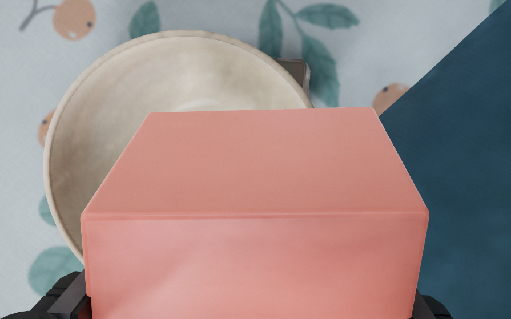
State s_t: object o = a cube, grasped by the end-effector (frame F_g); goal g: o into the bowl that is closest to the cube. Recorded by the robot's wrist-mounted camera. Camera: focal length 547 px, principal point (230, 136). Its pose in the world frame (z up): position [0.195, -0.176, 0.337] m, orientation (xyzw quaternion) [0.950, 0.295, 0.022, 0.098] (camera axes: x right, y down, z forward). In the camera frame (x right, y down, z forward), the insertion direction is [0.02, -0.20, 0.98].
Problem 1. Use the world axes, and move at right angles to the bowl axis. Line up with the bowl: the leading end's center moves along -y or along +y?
-y
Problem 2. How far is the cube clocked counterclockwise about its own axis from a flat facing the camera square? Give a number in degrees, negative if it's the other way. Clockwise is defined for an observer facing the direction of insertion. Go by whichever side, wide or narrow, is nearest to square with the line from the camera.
1
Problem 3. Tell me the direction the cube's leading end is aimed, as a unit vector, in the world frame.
[-0.05, 0.17, -0.98]
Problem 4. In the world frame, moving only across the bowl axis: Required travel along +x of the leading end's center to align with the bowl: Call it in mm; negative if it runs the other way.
-22.6
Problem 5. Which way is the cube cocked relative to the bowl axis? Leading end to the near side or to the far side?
near side
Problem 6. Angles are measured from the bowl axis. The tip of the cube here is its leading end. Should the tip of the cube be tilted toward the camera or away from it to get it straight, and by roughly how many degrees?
Away from the camera, 10°
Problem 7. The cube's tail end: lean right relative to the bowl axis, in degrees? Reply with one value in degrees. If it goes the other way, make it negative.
-2
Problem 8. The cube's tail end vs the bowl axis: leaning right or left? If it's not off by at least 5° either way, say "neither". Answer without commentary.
neither
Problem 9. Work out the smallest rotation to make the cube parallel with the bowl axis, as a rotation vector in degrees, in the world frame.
[-10, -3, 0]
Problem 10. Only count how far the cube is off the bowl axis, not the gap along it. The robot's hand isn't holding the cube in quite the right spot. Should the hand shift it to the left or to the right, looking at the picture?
It should shift it to the left.
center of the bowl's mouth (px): (186, 177)
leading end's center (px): (254, 211)
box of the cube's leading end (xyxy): [146, 96, 374, 312]
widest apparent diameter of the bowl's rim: 276 px
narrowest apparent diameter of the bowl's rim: 265 px
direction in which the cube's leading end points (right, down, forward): [0.07, -0.36, 0.93]
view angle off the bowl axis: 17°
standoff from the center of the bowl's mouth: 37.6 mm
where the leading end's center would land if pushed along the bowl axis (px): (251, 180)
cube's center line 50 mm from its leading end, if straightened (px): (259, 278)
